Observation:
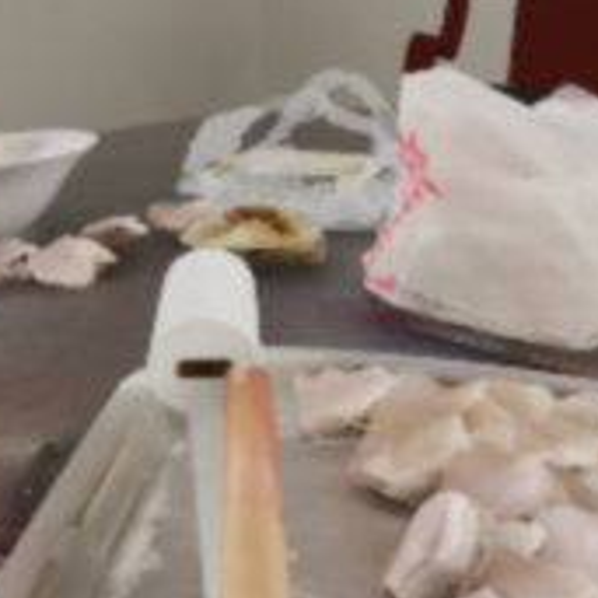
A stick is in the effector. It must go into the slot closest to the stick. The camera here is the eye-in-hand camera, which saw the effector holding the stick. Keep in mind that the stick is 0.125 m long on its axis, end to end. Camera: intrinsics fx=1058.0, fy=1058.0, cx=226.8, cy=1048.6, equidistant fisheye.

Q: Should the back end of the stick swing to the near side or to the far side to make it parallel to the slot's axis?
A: near side

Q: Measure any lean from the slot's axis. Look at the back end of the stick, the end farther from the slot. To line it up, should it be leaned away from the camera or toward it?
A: Toward it

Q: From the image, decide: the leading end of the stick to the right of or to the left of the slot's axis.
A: right

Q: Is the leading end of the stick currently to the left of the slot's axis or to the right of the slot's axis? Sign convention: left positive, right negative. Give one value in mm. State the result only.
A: -6.3
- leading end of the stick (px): [247, 371]
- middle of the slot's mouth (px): [204, 368]
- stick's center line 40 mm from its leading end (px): [252, 538]
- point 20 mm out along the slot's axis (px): [201, 416]
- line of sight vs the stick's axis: 31.1 degrees
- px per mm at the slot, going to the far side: 6.0
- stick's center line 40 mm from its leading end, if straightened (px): [252, 483]
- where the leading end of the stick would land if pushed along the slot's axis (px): [247, 367]
